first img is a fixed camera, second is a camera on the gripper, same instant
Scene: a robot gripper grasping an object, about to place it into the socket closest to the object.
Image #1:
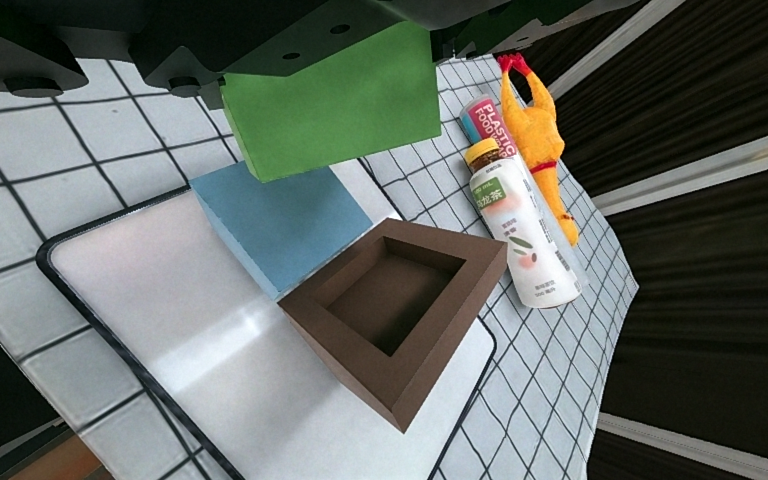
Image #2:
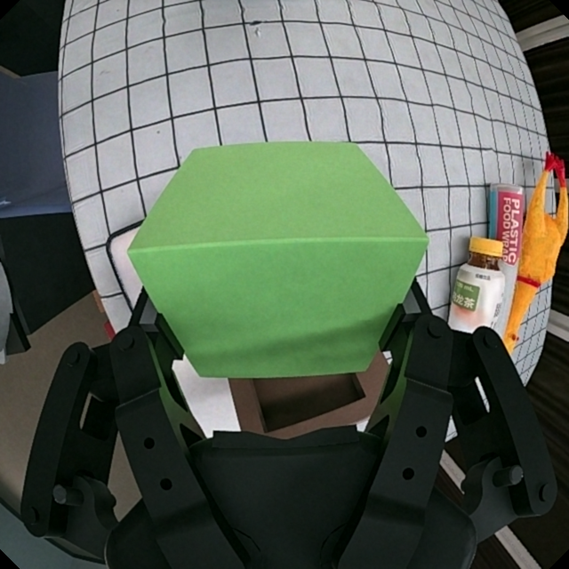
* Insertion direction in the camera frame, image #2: [0.12, 0.61, 0.79]
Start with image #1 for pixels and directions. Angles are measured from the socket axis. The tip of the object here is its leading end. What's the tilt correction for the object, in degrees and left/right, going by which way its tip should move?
4° right
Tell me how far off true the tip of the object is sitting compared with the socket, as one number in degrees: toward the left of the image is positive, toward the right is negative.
4°
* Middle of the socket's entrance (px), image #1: (385, 278)
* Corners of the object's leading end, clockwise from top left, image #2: (217, 264), (339, 259), (366, 371), (199, 378)
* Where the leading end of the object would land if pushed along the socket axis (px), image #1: (378, 278)
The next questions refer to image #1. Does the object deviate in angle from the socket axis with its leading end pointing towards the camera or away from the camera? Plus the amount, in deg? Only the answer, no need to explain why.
Towards, 7°
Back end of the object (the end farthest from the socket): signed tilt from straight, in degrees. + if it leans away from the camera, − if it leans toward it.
7°
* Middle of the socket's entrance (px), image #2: (299, 370)
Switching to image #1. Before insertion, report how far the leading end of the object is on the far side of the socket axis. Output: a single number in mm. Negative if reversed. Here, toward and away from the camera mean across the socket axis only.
2
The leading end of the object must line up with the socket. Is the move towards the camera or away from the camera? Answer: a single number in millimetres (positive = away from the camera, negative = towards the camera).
-2
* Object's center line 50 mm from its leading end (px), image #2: (276, 225)
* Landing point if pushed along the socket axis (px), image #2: (294, 366)
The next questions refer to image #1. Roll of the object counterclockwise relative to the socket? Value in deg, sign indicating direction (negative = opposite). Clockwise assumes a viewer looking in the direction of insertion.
-15
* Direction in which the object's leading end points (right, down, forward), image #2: [0.01, 0.68, 0.74]
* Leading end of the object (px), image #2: (280, 310)
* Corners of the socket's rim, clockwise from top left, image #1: (308, 296), (382, 235), (467, 259), (390, 357)
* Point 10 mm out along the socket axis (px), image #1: (381, 267)
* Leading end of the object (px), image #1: (334, 157)
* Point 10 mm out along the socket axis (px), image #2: (298, 365)
